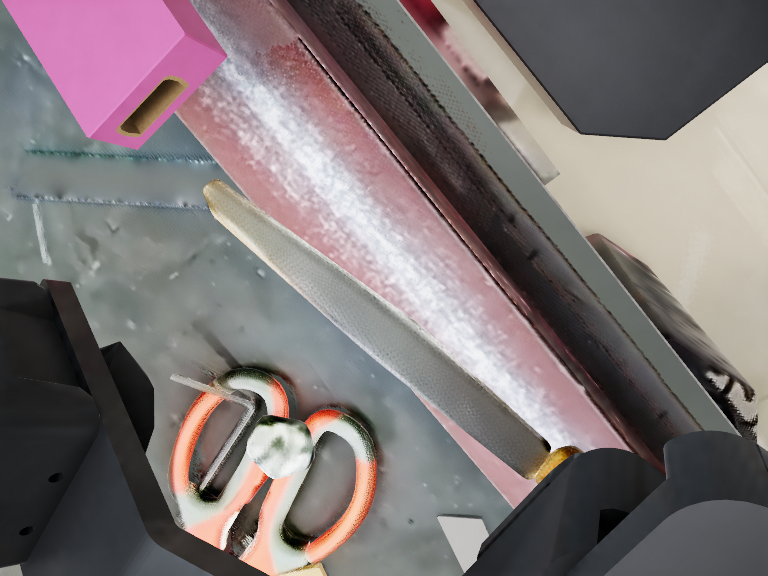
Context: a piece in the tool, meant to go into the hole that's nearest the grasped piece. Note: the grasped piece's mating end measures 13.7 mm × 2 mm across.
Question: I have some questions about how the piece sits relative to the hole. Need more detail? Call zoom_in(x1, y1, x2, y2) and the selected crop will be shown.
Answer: zoom_in(60, 20, 460, 420)
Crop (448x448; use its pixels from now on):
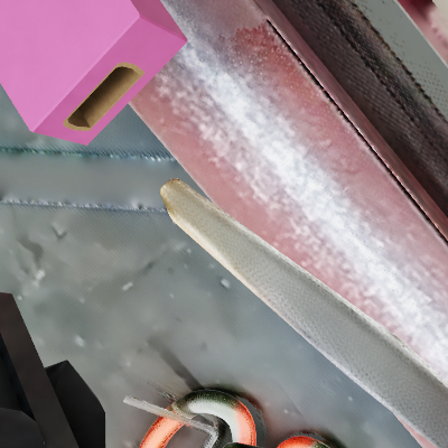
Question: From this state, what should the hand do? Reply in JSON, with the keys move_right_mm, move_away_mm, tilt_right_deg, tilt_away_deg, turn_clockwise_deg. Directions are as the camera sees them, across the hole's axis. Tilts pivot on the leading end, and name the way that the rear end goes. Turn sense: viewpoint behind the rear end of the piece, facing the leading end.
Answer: {"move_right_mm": -0.2, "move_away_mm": -2.0, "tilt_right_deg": -16, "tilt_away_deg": 1, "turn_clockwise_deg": 22}
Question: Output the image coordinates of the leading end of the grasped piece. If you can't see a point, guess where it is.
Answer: (162, 185)
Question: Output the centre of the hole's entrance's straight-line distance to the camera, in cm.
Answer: 18.4 cm
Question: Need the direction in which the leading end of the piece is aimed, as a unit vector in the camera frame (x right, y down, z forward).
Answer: [-0.77, -0.62, 0.17]
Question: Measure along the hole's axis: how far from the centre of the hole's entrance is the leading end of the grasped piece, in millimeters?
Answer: 25.1 mm
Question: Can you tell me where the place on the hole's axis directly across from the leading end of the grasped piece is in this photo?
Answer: (158, 182)
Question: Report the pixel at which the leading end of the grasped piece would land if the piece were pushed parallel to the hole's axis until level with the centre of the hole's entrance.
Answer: (107, 101)
